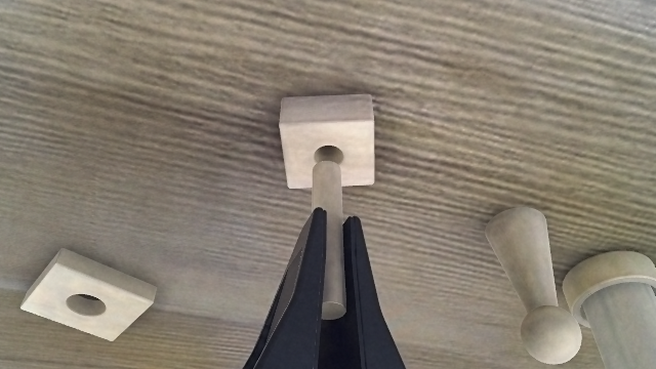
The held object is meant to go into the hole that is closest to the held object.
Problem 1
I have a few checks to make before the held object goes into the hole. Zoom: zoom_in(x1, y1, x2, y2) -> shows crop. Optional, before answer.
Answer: zoom_in(230, 70, 430, 270)
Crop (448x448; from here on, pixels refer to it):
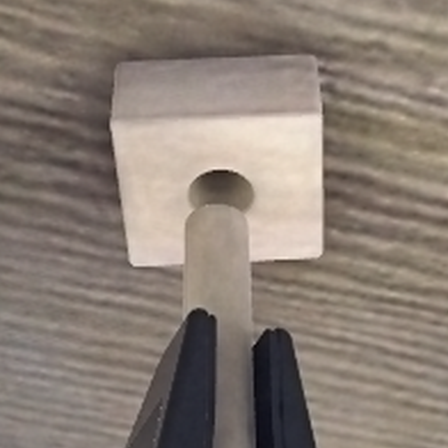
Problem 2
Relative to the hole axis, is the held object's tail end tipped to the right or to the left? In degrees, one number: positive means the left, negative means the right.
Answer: -1
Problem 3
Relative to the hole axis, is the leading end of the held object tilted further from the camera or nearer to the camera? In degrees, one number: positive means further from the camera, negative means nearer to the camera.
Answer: -5
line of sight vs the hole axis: 41°
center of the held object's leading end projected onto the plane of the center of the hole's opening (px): [216, 161]
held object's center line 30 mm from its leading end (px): [219, 404]
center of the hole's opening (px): [220, 197]
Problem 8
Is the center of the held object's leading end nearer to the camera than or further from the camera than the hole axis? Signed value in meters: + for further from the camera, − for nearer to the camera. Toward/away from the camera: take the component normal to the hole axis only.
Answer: -0.0069
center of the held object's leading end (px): [216, 223]
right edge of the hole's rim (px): [253, 197]
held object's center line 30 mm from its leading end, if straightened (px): [217, 391]
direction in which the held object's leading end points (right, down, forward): [-0.02, -0.75, 0.66]
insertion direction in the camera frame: [0.00, -0.69, 0.72]
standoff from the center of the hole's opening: 0.0135 m
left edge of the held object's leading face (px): [184, 224]
